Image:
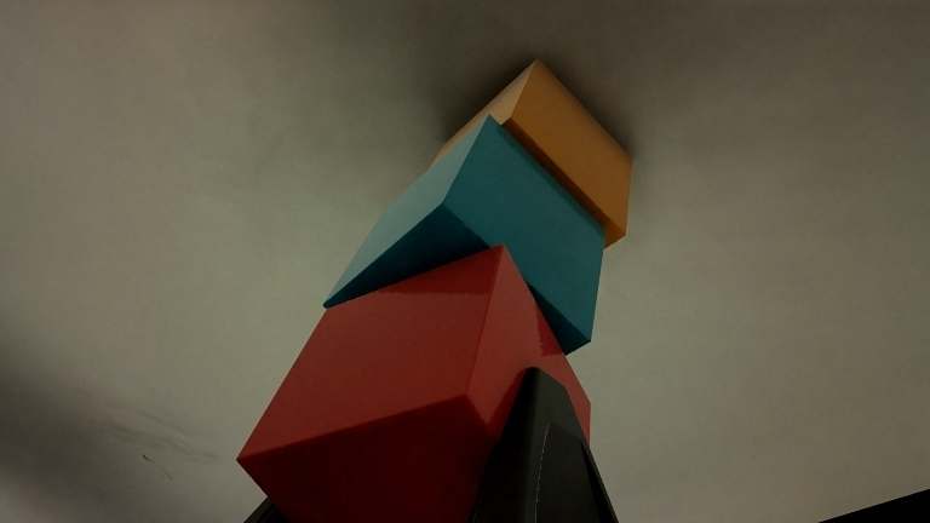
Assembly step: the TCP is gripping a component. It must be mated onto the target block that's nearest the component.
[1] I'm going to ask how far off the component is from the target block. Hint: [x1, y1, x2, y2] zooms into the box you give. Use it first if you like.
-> [210, 23, 710, 523]
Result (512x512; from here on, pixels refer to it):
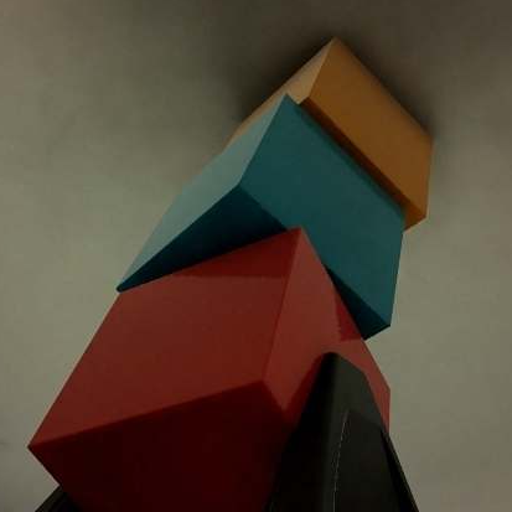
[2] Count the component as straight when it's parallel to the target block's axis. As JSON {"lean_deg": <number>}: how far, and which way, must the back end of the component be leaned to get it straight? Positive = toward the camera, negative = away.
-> {"lean_deg": -5.6}
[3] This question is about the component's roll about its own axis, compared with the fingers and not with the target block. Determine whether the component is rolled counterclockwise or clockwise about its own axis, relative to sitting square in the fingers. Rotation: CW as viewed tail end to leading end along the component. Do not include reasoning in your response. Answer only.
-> Clockwise
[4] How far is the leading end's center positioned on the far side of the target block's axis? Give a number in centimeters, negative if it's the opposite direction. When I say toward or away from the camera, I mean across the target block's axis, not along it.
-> 0.37
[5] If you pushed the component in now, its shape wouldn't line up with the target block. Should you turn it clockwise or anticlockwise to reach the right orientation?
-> Turn it anticlockwise.
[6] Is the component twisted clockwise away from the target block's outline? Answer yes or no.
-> Yes
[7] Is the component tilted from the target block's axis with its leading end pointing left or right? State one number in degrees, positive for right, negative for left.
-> -2.5
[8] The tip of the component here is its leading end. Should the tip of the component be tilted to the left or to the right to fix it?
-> The tip should be tilted to the right.
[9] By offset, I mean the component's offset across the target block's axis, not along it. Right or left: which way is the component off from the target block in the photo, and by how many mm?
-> Right, 3.9 mm
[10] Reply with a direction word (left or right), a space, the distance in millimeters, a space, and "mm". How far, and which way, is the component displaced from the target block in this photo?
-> right 3.9 mm
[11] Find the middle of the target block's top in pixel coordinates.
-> [246, 307]
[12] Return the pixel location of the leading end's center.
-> [255, 340]
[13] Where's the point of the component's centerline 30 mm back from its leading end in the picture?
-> [221, 460]
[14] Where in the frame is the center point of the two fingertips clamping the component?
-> [229, 398]
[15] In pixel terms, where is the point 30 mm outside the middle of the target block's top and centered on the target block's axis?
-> [199, 426]
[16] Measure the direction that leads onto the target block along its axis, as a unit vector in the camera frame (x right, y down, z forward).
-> [0.24, -0.57, 0.79]
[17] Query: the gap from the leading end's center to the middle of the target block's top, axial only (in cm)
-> 0.40 cm
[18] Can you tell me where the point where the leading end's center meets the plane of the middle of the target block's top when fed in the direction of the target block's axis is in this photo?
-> [260, 327]
